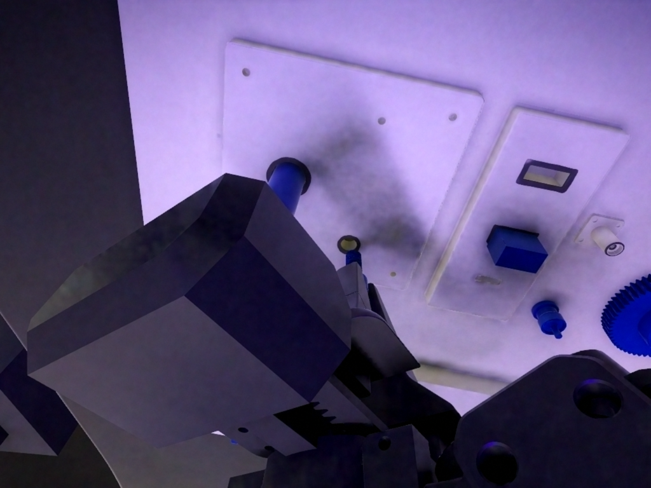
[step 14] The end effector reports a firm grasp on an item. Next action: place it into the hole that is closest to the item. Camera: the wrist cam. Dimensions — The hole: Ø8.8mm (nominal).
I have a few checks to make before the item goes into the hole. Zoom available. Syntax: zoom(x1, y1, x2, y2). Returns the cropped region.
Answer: zoom(300, 200, 400, 300)
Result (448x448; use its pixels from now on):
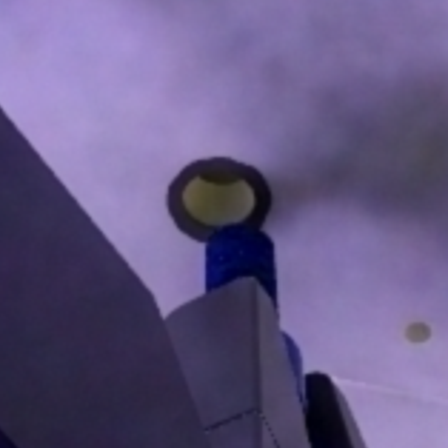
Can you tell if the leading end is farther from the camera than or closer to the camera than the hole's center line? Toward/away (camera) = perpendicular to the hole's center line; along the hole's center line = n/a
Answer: Farther
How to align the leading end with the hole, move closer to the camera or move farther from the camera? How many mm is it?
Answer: 3 mm closer
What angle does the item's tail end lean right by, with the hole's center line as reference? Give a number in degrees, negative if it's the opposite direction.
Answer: 3
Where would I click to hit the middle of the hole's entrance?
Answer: [218, 201]
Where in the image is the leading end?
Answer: [239, 248]
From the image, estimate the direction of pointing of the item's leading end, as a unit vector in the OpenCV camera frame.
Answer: [0.04, -0.59, 0.80]
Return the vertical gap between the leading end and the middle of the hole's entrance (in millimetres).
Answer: 5
